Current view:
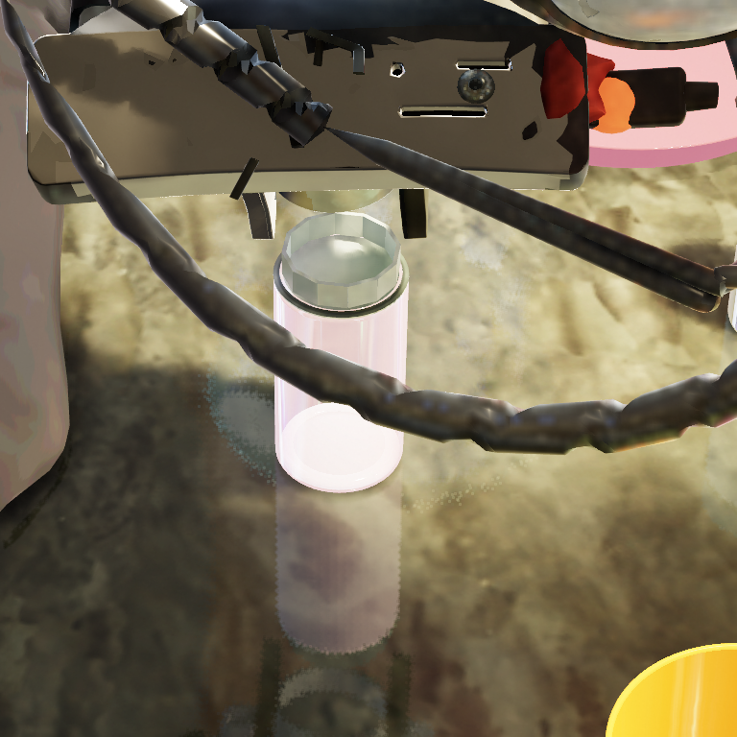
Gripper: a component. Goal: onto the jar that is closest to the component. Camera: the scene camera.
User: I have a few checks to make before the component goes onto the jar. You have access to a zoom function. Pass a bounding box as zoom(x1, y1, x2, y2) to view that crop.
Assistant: zoom(130, 50, 460, 380)
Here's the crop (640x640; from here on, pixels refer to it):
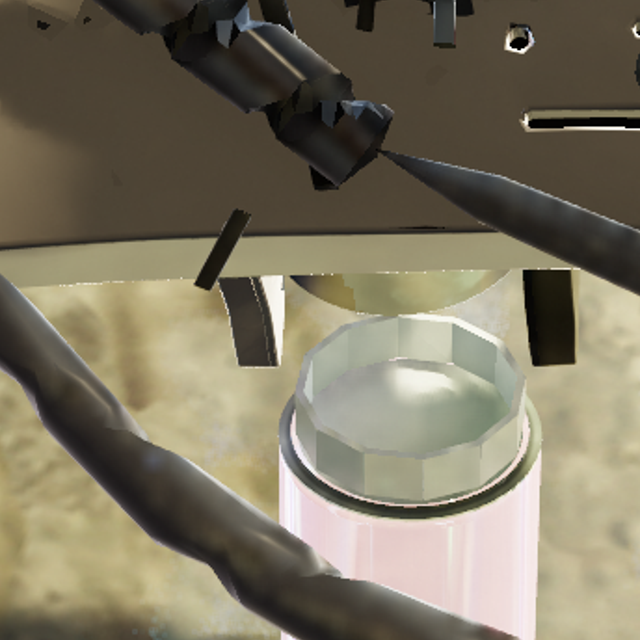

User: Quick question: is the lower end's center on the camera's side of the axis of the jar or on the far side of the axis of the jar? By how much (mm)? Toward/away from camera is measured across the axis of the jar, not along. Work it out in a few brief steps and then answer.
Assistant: Lower end at (402, 212), jar at (410, 384)
Gap along the axis ≈ 36.6 mm
Pushed straight on, it lands at (401, 392)
Its miss has a component of 7.9 px towards the camera
Scale that way ≈ 3.94 px/mm
Offset = 7.9 / 3.94 = 2.0 mm
Answer: Camera's side, 2.0 mm

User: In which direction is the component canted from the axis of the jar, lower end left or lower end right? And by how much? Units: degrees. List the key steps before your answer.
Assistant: Lower end at (402, 212)
10 mm back along its center line: (397, 169)
If it were straight, that would be at (403, 161)
The difference has a component of 5.5 px left
At about 6.41 px/mm, that's 5.5 / 6.41 = 0.9 mm
Its top leans asin(0.9 / 10) = 5° that way, so its lower end points right
Answer: Right, 5°

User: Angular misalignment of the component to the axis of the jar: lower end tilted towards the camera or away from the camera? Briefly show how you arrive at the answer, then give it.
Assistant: If it were straight, the component would be seen about 52° from end-on
It's seen about 42° from end-on
Its top leans 52 - 42 = 10° towards the camera, so its lower end points away from the camera
Answer: Away

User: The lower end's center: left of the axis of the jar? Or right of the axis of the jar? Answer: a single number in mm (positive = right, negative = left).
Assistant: -1.4

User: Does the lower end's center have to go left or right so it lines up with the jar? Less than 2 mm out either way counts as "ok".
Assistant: ok
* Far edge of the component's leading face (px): (401, 111)
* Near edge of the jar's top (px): (409, 459)
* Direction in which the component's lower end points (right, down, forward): [0.07, 0.61, 0.79]
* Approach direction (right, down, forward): [-0.01, 0.74, 0.67]
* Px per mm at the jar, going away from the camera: 3.9
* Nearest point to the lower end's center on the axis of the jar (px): (411, 205)
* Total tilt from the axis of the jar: 11°
